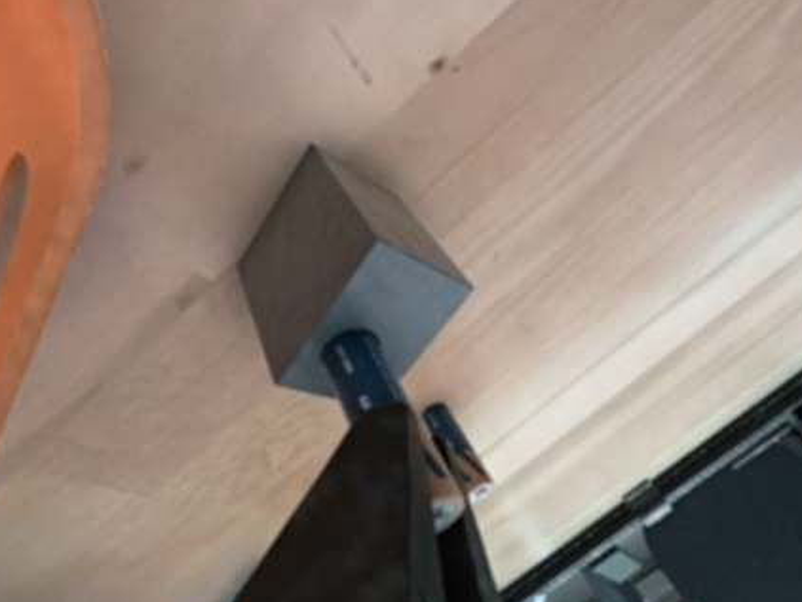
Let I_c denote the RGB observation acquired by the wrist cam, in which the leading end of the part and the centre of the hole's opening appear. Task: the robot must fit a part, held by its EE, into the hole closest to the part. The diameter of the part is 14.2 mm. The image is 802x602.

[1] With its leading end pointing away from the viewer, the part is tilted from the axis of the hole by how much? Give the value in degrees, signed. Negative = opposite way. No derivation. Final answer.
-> 0
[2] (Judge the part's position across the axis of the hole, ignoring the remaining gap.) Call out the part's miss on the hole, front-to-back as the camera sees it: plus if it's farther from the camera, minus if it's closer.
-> -1.8 mm
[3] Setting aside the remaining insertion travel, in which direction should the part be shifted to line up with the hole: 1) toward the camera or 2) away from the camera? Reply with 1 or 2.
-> 2
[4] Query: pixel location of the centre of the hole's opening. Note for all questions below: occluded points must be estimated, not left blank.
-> (350, 353)
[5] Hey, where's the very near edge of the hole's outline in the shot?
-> (340, 332)
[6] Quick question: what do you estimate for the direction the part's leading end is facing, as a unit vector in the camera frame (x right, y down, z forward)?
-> [-0.41, -0.64, 0.64]
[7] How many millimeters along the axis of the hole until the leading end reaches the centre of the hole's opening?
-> 0.6 mm
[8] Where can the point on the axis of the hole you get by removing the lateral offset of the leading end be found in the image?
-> (351, 355)
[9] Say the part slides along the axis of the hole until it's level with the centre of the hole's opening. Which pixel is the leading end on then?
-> (348, 349)
